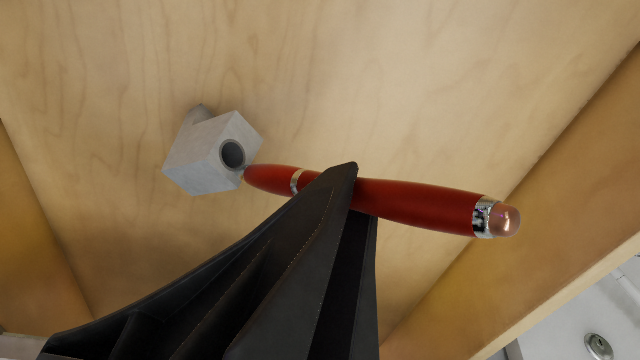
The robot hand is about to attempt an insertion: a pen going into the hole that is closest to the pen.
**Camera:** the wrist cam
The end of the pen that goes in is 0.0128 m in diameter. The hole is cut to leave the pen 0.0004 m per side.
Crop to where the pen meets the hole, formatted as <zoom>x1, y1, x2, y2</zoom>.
<zoom>210, 110, 320, 220</zoom>
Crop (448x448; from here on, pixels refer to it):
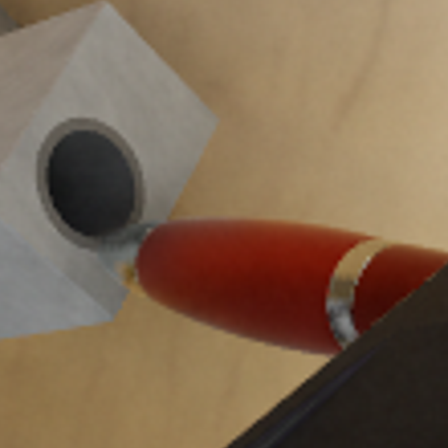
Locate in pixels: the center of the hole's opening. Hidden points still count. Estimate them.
(92, 184)
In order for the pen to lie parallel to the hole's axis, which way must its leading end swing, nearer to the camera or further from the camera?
nearer
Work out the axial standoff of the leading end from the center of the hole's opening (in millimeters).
2 mm
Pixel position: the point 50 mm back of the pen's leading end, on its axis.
(359, 297)
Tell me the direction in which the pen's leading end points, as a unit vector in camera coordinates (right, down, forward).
[-0.65, -0.11, 0.76]
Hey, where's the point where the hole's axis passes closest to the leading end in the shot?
(104, 181)
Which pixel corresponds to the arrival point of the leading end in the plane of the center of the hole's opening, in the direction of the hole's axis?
(97, 254)
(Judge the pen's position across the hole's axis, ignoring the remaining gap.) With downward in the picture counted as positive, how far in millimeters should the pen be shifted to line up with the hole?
-8 mm
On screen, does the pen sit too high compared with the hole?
No
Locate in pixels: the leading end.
(110, 251)
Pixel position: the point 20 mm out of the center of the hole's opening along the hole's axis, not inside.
(202, 157)
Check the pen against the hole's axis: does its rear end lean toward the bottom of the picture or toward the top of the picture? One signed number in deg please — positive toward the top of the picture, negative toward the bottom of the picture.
-10
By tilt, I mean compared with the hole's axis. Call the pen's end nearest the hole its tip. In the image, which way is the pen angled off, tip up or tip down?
Tip up
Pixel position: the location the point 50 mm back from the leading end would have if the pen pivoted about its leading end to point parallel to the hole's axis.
(423, 187)
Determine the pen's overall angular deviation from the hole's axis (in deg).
17 deg
